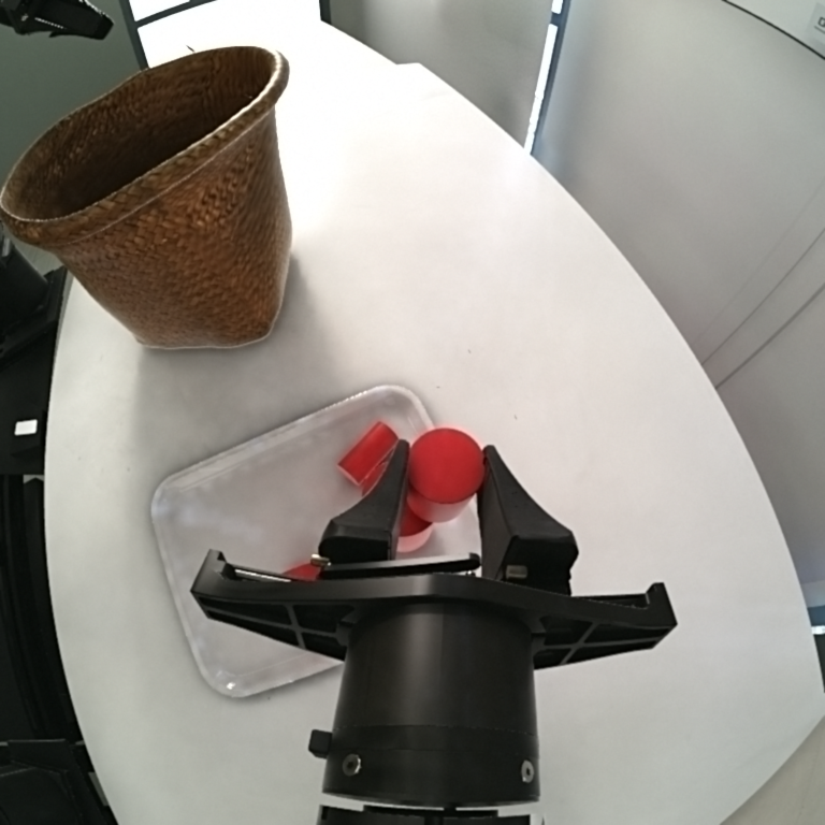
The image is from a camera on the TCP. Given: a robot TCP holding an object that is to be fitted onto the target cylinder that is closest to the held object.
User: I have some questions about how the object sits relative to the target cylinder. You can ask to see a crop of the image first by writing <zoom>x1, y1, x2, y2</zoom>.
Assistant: <zoom>300, 380, 580, 660</zoom>
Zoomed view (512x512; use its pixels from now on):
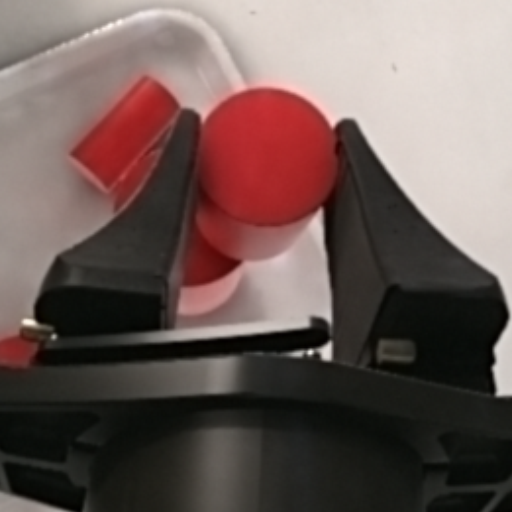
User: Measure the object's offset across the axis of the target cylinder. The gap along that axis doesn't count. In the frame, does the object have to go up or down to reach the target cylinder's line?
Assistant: It has to go down in the frame.
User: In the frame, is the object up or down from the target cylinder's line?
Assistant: It's up from the line in the frame.
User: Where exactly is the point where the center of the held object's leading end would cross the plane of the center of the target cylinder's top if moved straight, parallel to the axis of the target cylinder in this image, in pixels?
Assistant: (251, 207)
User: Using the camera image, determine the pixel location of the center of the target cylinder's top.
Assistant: (186, 213)
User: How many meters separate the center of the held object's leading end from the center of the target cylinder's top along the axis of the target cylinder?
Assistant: Hard to tell from nearly end-on: roughly 0.0000 to 0.0220 m. A look from the side would settle it.
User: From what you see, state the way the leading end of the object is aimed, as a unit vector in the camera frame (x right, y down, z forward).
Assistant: [-0.02, 0.42, 0.91]
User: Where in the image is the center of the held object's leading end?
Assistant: (252, 204)
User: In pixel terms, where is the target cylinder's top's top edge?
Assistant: (187, 142)
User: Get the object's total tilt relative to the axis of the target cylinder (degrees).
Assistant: 0 degrees
